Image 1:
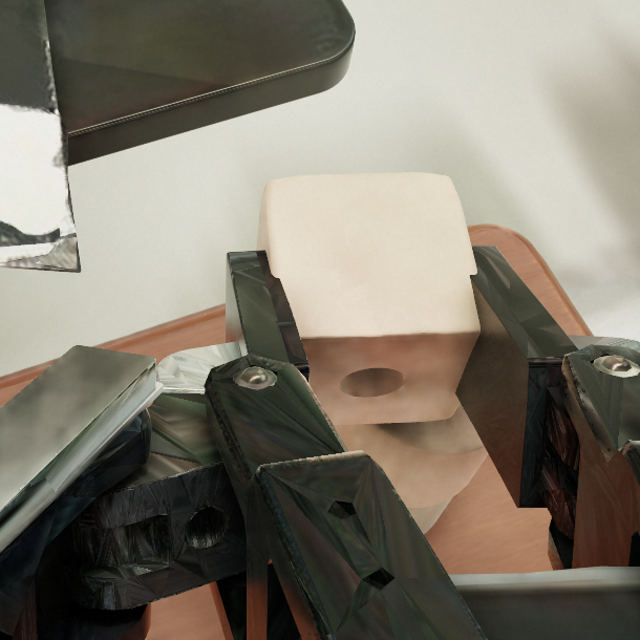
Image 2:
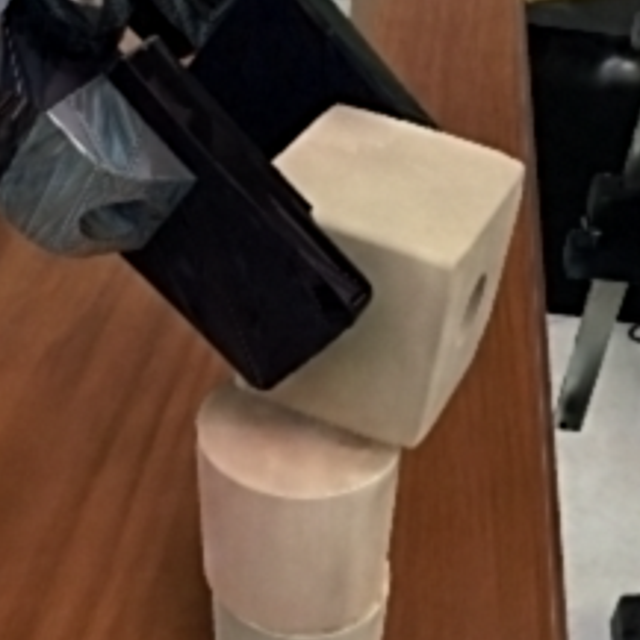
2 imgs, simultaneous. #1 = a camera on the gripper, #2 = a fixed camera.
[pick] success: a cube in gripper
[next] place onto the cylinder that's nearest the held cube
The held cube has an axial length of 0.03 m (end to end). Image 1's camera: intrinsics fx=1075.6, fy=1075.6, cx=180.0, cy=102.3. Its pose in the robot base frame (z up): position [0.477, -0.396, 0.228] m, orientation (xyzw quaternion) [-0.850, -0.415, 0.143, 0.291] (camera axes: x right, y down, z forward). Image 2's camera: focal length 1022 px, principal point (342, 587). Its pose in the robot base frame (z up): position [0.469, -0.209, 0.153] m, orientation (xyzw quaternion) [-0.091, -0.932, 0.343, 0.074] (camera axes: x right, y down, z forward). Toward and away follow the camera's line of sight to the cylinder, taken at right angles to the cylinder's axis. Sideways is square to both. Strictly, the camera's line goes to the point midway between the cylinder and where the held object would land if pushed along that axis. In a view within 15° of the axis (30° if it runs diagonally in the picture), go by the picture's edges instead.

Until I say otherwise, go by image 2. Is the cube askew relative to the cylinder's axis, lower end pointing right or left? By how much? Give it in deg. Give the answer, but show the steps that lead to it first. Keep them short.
Lower end at (362, 365)
20 mm back along its center line: (381, 244)
If it were straight, that would be at (375, 242)
The difference has a component of 5.5 px right
At about 7.6 px/mm, that's 5.5 / 7.6 = 0.7 mm
Its back end leans asin(0.7 / 20) = 2° that way, so its lower end points left
Final answer: left, 2°
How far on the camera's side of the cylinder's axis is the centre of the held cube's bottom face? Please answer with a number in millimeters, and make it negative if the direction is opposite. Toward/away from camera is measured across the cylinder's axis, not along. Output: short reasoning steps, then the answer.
Image 2: lower end at (362, 365), cylinder at (300, 424)
Image 1: lower end at (348, 345), cylinder at (433, 367)
Let g be the gap along the axis, d the offset away from image 2's camera, and s the offset to the right in image 2
s ≈ 8.1 mm
In image 2 it looks 9.1 mm out along the axis: 0.77 g + 0.64 d - 0.02 s = 9.1
In image 1 it looks -2.9 mm out along the axis: 0.45 g - 0.7 d + 0.55 s = -2.9
Solving: g = 2.1 mm, d = 11.9 mm
Final answer: -11.9
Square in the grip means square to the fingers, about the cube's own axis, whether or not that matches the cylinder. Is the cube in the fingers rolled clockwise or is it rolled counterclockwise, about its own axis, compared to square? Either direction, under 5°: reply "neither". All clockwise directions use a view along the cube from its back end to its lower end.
neither
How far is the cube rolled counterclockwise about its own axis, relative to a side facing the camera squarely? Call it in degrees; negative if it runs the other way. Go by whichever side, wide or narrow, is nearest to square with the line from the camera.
-17
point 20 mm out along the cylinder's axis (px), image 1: (457, 312)
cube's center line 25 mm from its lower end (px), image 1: (368, 266)
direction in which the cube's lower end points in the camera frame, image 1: [0.00, 0.64, 0.76]
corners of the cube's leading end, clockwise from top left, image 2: (318, 286), (482, 343), (413, 459), (230, 390)
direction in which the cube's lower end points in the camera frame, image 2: [-0.11, 0.64, 0.76]
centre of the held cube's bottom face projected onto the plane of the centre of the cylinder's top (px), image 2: (360, 377)
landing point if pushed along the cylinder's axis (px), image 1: (346, 351)
